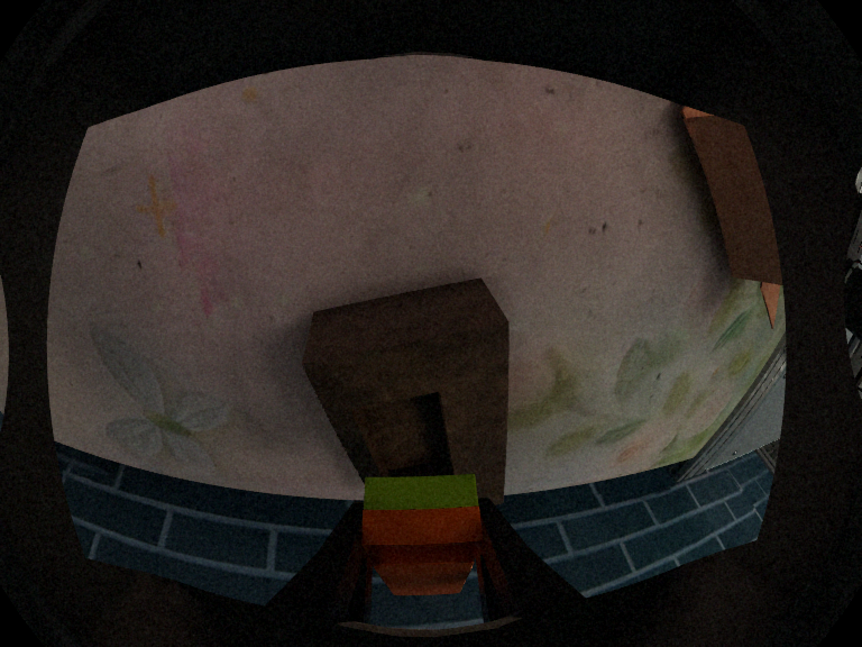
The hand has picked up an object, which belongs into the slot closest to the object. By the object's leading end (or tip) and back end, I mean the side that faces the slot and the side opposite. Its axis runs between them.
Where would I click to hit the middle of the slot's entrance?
(411, 452)

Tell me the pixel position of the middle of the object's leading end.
(422, 516)

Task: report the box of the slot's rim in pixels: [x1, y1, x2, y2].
[350, 391, 455, 494]

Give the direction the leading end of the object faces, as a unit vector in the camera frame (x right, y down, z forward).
[-0.04, -0.60, 0.80]

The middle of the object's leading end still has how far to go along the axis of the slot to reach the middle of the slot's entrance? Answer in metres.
0.030 m

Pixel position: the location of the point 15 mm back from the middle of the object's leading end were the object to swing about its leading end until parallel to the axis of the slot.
(429, 554)

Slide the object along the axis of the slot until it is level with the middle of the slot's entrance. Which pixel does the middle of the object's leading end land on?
(412, 450)

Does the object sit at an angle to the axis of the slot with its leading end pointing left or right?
Right

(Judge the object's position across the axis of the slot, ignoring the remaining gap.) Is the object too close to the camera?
Yes.

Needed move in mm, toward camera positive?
-2 mm

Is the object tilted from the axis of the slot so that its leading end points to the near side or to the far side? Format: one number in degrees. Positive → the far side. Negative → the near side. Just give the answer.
-4

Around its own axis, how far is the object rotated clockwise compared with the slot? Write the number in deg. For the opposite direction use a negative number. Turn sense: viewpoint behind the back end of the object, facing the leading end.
+7

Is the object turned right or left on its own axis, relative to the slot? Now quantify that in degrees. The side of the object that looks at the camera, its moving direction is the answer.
7 degrees right
